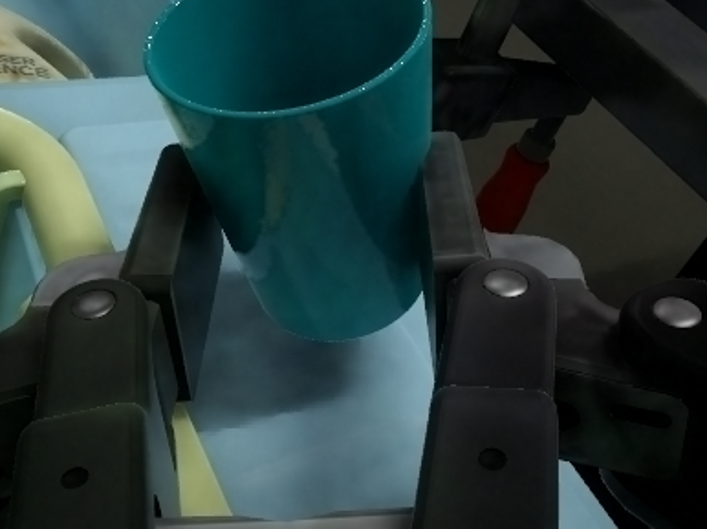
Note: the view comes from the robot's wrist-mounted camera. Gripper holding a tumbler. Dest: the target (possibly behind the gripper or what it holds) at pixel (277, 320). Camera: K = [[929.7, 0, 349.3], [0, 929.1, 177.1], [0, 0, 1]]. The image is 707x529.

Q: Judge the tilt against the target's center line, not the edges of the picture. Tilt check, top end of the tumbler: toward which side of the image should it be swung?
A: Right
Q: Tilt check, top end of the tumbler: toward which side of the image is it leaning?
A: Left
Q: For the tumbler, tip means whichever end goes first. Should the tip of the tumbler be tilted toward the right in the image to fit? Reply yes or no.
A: no
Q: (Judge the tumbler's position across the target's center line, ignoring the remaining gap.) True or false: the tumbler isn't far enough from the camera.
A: False
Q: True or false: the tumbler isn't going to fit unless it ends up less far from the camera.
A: True
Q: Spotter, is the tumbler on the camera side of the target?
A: No
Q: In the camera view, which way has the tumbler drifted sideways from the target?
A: To the right
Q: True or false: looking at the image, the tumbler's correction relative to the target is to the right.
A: False
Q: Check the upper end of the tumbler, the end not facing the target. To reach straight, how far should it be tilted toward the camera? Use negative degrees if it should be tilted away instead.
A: -12°
